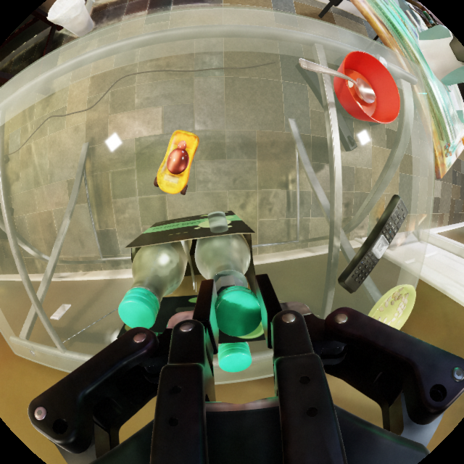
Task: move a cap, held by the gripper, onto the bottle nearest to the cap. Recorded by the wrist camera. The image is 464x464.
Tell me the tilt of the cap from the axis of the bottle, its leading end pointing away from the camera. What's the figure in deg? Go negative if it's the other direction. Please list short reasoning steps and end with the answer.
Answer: If it were straight, the cap would be seen about 37° from end-on
It's seen about 16° from end-on
Its tail end leans 37 - 16 = 21° nearer to the camera, so its leading end points further from the camera
So: +21

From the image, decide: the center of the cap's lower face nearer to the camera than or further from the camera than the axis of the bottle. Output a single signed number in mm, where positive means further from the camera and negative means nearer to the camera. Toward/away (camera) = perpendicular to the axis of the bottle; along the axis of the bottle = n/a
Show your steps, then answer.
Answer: Leading end at [236, 306], bottle at [230, 298]
Gap along the axis ≈ 6.0 mm
Pushed straight on, it lands at [235, 301]
Its miss has a component of 3.1 px further from the camera
Scale that way ≈ 1.35 px/mm
Offset = 3.1 / 1.35 = 2.3 mm
So: +2.3

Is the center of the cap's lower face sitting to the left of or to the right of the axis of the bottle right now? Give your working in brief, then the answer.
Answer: Leading end at [236, 306], bottle at [230, 298]
Gap along the axis ≈ 6.0 mm
Pushed straight on, it lands at [235, 301]
Its miss has a component of 4.5 px to the right
Scale that way ≈ 1.68 px/mm
Offset = 4.5 / 1.68 = 2.7 mm
So: Right
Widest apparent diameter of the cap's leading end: 44 px
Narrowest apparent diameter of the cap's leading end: 41 px
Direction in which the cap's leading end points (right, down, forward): [-0.01, 0.09, 1.00]
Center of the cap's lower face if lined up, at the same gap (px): [231, 304]
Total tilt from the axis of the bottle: 21°
